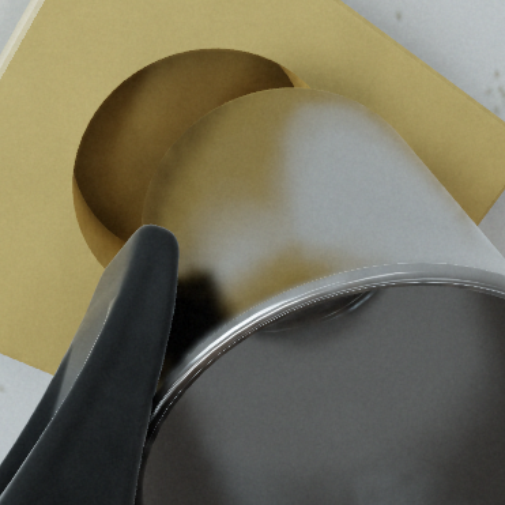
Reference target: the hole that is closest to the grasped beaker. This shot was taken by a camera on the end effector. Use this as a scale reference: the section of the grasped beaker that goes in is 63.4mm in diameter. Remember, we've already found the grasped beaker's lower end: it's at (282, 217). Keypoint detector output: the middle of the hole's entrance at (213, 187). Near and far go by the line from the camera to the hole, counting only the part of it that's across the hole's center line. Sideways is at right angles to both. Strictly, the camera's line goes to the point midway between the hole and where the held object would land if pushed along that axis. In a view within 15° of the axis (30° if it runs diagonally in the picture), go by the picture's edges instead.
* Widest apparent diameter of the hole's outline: 275 px
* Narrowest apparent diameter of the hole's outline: 257 px
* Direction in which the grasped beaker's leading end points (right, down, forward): [-0.15, -0.49, 0.86]
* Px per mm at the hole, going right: 4.3
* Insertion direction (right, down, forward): [-0.23, -0.39, 0.89]
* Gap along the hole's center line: 14.1 mm
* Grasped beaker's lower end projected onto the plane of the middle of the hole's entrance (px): (267, 196)
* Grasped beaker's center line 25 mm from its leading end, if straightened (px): (314, 263)

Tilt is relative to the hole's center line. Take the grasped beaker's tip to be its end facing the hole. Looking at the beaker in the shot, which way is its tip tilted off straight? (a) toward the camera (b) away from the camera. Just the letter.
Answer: a

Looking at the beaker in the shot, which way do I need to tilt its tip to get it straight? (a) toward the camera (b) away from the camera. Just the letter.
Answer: b

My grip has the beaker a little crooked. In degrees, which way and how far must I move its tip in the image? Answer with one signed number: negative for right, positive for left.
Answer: 7°

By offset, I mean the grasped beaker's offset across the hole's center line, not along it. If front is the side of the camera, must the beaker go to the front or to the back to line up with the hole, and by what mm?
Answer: To the front, 9.2 mm.

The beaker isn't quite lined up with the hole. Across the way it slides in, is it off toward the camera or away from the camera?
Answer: away
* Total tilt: 8°
